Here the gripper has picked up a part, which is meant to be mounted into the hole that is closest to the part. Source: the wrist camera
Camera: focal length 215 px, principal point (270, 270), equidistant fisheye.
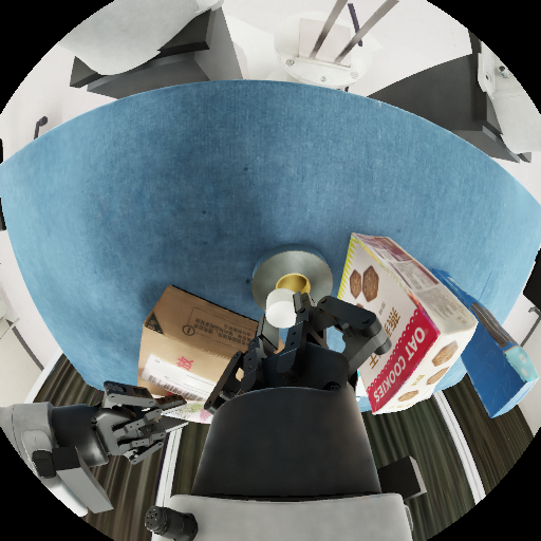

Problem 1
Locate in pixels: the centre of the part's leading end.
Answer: (282, 300)
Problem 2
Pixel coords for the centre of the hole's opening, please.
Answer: (293, 288)
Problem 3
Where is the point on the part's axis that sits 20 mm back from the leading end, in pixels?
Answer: (283, 313)
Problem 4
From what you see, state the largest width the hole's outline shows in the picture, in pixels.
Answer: 32 px
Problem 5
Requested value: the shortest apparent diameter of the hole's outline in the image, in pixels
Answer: 27 px
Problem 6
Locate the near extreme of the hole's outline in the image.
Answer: (291, 274)
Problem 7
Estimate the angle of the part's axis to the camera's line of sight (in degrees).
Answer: 38 degrees
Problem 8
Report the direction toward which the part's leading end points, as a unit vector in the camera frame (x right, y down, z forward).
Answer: [-0.02, -0.49, 0.87]
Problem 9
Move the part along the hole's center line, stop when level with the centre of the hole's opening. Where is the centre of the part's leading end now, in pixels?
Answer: (281, 292)
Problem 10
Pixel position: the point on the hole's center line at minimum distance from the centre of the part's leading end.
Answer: (294, 296)
